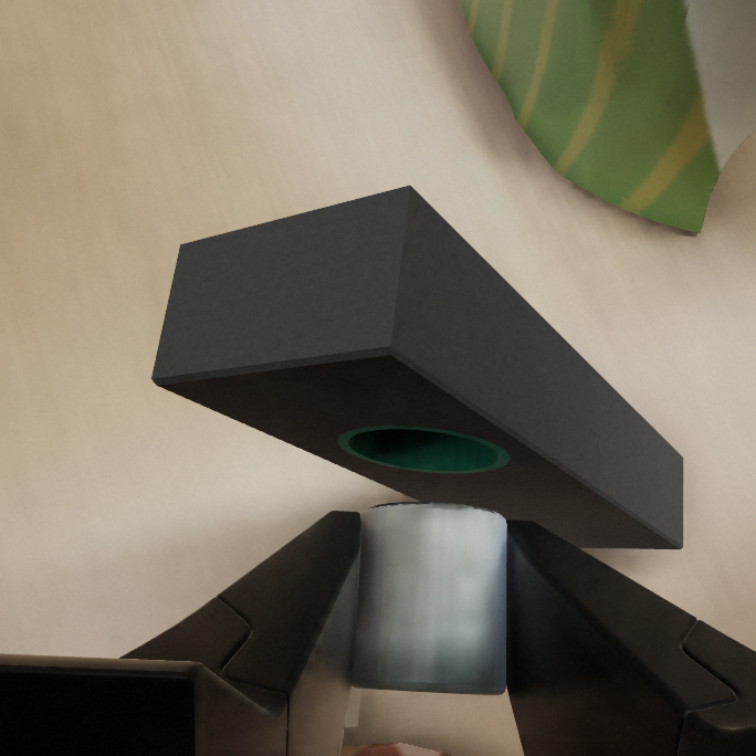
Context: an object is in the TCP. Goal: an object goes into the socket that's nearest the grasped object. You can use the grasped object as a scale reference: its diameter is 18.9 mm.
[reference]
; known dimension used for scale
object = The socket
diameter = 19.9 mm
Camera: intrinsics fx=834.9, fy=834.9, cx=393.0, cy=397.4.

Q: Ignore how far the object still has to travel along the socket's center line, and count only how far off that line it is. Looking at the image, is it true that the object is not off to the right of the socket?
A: No

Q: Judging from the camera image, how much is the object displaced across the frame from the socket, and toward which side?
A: 2.1 mm toward the right

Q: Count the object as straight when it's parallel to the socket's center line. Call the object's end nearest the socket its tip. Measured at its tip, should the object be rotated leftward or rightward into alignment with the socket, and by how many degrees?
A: Rightward, 4°

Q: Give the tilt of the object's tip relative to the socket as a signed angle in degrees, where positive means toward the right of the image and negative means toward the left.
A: -4°

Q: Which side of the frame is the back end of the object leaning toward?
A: Right
